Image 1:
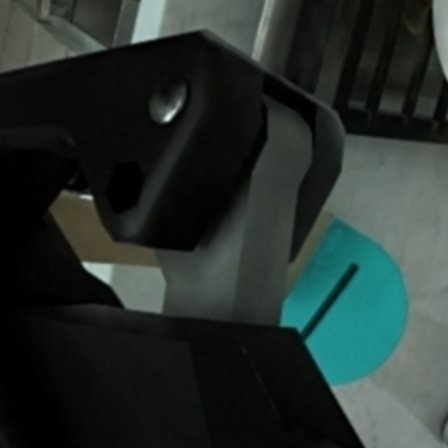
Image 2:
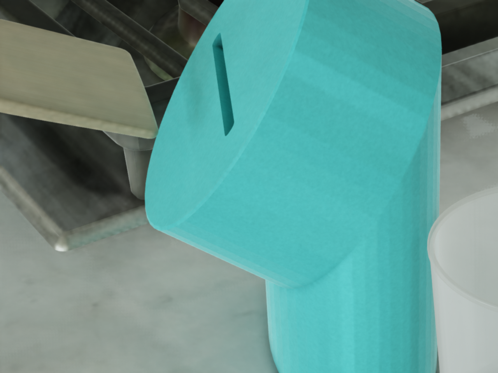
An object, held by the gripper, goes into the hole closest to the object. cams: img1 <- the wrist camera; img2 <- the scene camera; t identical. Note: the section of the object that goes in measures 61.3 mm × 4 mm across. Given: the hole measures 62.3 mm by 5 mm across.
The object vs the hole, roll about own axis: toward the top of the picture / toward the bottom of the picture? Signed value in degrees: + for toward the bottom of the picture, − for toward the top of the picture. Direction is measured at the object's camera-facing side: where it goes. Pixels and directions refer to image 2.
-4
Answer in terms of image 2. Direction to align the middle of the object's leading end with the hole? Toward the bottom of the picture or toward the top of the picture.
up
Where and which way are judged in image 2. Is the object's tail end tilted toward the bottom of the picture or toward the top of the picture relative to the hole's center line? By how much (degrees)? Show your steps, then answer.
Leading end at (145, 93)
30 mm back along its center line: (52, 74)
If it were straight, that would be at (59, 50)
The difference has a component of 24.7 px toward the bottom of the picture
At about 3.28 px/mm, that's 24.7 / 3.28 = 7.5 mm
Its tail end leans asin(7.5 / 30) = 14° that way, so its leading end points toward the top of the picture
Answer: 14° down
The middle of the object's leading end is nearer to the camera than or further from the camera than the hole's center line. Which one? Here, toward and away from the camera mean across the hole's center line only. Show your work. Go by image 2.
Leading end at (145, 93), hole at (222, 81)
Gap along the axis ≈ 12.9 mm
Pushed straight in, it lands at (181, 111)
Its miss has a component of 23.3 px further from the camera
Scale that way ≈ 0.89 px/mm
Offset = 23.3 / 0.89 = 26.2 mm
Answer: further
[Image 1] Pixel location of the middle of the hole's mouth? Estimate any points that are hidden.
(324, 307)
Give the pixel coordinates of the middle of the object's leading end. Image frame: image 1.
(309, 258)
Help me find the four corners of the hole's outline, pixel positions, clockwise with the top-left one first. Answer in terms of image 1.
(352, 261), (359, 266), (297, 351), (290, 346)
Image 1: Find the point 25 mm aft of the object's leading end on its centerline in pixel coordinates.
(290, 256)
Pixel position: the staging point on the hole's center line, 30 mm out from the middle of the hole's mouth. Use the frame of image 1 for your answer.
(317, 310)
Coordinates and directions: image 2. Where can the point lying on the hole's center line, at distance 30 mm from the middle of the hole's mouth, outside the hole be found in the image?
(133, 36)
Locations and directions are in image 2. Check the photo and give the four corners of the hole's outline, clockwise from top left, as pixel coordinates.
(220, 30), (234, 124), (225, 138), (212, 43)
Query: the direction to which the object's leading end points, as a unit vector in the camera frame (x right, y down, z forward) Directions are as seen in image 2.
[0.92, 0.17, 0.35]
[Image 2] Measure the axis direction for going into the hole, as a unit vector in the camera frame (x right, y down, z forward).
[0.85, 0.41, 0.33]
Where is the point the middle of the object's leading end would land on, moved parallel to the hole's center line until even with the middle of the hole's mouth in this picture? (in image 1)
(312, 258)
